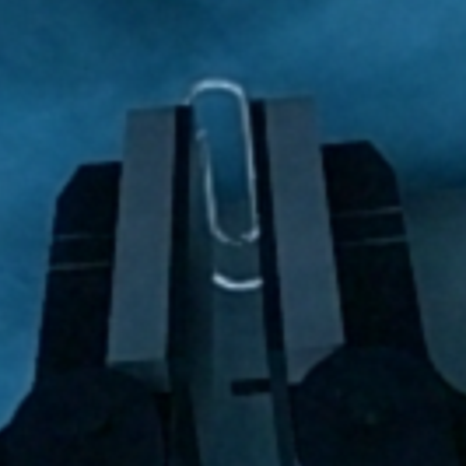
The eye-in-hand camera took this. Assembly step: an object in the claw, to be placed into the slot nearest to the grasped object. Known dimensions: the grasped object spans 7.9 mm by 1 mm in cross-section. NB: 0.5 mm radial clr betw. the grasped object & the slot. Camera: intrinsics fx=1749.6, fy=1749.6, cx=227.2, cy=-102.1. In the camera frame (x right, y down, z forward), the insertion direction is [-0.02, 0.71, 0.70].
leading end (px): [243, 287]
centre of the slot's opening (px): [267, 385]
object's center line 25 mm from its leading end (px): [221, 105]
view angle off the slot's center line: 30 degrees
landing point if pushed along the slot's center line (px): [238, 387]
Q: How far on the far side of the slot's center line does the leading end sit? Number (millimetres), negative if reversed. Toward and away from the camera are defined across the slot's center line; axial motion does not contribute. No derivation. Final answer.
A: -0.5
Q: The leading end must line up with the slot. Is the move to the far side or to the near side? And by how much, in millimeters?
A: far side, 0.5 mm
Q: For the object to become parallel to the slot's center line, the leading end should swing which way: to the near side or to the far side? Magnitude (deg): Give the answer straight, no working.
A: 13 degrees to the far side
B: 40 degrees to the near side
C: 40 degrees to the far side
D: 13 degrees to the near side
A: A
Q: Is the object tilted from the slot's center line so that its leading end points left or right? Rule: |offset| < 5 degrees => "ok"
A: right
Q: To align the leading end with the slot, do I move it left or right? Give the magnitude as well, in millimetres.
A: right, 3.4 mm
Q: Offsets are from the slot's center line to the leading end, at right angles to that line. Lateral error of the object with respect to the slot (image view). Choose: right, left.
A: Left
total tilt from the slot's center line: 15 degrees
